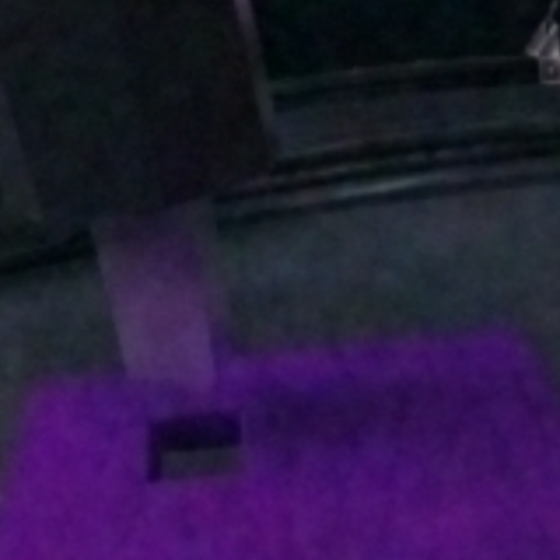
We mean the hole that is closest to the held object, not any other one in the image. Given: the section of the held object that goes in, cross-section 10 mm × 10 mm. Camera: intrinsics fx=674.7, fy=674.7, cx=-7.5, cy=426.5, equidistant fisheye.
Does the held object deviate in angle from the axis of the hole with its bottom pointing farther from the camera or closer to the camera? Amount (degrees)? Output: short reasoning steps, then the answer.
If it were straight, the held object would be seen about 56° from end-on
It's seen about 60° from end-on
Its top leans 60 - 56 = 4° farther from the camera, so its bottom points closer to the camera
Final answer: closer, 4°
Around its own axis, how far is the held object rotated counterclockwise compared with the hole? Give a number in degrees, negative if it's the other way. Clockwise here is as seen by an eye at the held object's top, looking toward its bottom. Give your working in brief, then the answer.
Across its bottom, its midline runs from (154, 386) to (223, 386)
Matched to the hole, that would run from (153, 390) to (224, 382)
So it's rolled about 12° clockwise
Final answer: -12
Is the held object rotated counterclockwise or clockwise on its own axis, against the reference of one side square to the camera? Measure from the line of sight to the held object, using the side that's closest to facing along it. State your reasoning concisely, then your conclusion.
Across its bottom, its midline runs from (154, 386) to (223, 386)
Square to the camera, that would run from (153, 392) to (223, 380)
So it's rolled about 18° clockwise
Final answer: clockwise
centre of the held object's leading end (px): (188, 386)
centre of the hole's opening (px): (196, 442)
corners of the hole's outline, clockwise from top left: (152, 418), (242, 408), (246, 469), (146, 479)
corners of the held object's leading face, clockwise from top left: (163, 369), (229, 368), (216, 406), (144, 406)
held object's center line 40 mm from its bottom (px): (103, 19)
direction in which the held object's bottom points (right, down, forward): [0.29, 0.82, 0.49]
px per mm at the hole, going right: 8.1
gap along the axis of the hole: 9.2 mm
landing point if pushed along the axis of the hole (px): (199, 449)
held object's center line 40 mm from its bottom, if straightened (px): (99, 20)
